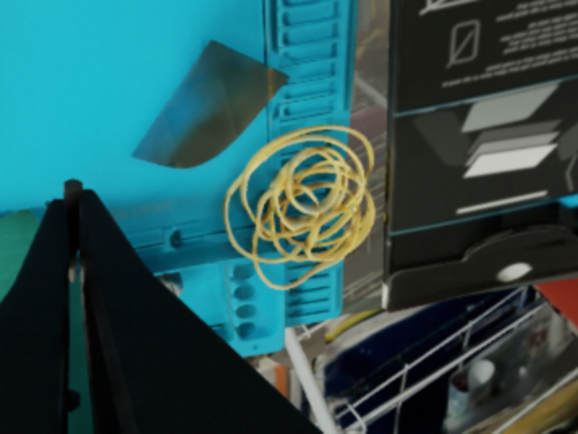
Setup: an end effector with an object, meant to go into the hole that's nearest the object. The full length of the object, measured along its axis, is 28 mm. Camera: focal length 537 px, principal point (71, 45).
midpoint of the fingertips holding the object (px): (72, 217)
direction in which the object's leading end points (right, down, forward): [-0.01, 0.89, 0.45]
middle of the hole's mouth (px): (70, 400)
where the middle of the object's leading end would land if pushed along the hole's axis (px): (87, 373)
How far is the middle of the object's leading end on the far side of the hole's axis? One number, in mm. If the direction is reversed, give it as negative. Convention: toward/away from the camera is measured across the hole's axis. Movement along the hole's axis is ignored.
5.3
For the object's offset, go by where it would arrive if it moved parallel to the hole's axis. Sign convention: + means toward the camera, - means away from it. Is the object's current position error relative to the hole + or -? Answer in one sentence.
The error is -.
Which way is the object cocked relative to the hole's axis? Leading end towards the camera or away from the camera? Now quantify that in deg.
away, 1°
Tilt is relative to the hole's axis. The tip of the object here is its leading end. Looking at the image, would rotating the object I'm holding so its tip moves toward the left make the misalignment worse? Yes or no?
Yes
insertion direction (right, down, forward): [0.12, 0.89, 0.44]
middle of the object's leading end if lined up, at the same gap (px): (51, 307)
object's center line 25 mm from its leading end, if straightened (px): (58, 194)
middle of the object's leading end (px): (72, 281)
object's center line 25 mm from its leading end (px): (73, 194)
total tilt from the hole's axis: 7°
